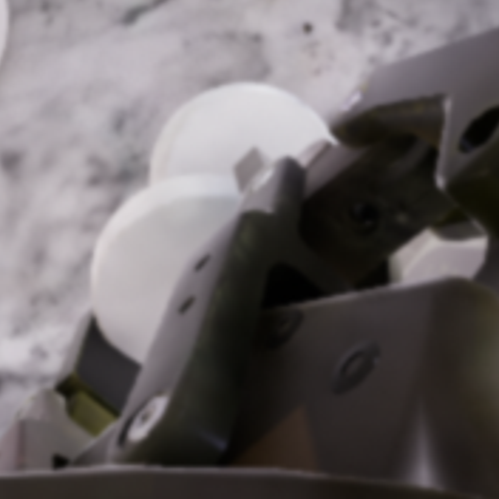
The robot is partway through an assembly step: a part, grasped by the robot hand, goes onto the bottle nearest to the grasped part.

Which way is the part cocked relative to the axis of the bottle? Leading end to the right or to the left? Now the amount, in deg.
Can't tell exactly from this view: somewhere between 22° left and 18° right. I'd look again from closer, or from another side.
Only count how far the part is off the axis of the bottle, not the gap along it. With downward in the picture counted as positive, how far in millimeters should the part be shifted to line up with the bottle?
-21 mm
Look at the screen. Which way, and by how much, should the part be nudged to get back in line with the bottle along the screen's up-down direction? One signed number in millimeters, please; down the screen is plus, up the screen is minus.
-21 mm
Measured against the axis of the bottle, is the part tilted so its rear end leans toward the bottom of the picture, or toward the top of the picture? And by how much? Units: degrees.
Can't tell exactly from this view: somewhere between 5° down and 45° down. A closer look or another angle would help.
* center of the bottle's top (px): (254, 176)
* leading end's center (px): (198, 271)
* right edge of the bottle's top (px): (340, 176)
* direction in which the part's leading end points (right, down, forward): [-0.19, -0.24, 0.95]
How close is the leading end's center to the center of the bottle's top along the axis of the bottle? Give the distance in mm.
Hard to tell from nearly end-on: about 3 to 21 mm. A look from the side would help.
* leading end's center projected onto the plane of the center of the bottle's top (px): (198, 266)
